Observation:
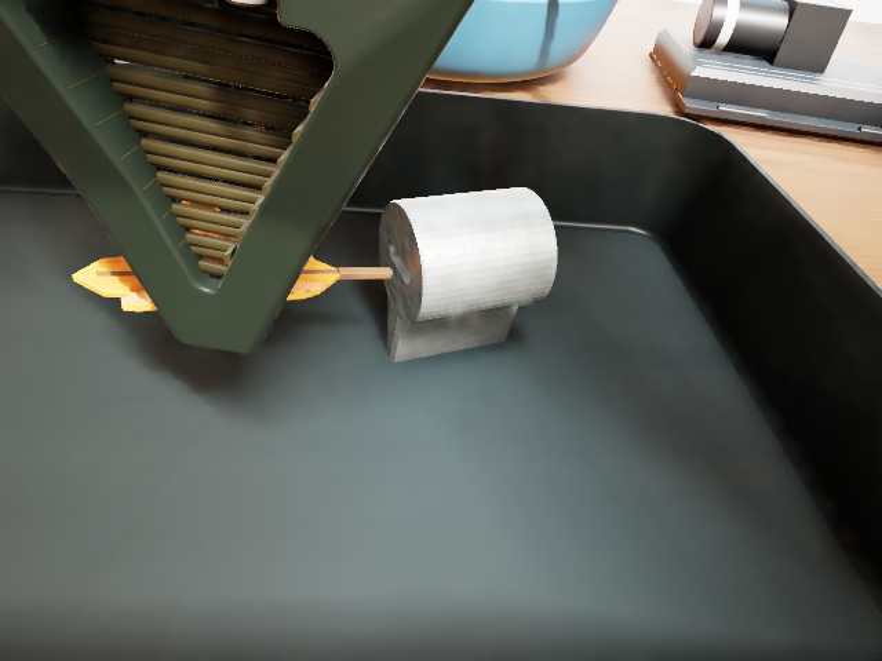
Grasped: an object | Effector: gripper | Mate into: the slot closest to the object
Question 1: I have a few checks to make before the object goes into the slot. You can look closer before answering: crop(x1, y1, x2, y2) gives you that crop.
crop(260, 180, 450, 370)
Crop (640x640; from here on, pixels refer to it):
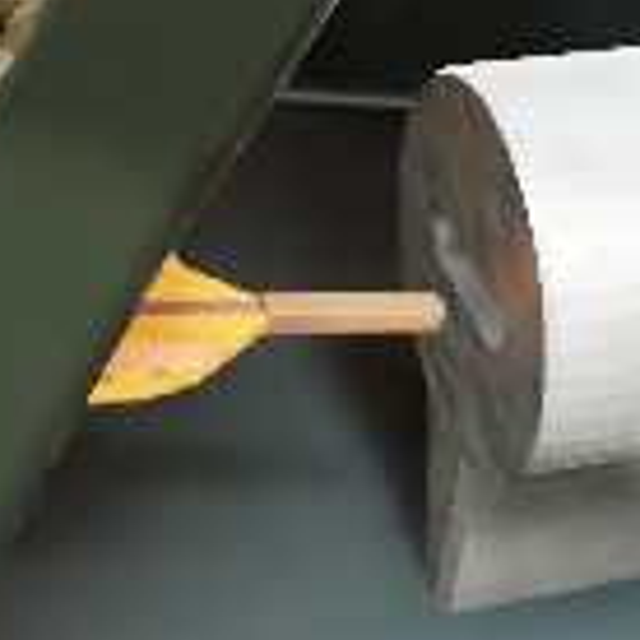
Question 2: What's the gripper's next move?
Tilt the object's back end 7° toward the bottom of the picture and 6° further from the camera, pivoting on its leading end. Shift the object 1.7 mm toward the top of the picture and 1.7 mm further from the camera. Then slide it straight in.
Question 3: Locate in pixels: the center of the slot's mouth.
[467, 281]
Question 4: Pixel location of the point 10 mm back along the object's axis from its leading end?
[302, 312]
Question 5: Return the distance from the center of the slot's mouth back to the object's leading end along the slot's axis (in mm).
2.9
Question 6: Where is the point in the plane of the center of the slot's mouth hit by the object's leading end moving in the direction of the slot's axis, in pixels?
[478, 305]
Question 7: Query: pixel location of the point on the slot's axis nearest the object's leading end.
[427, 287]
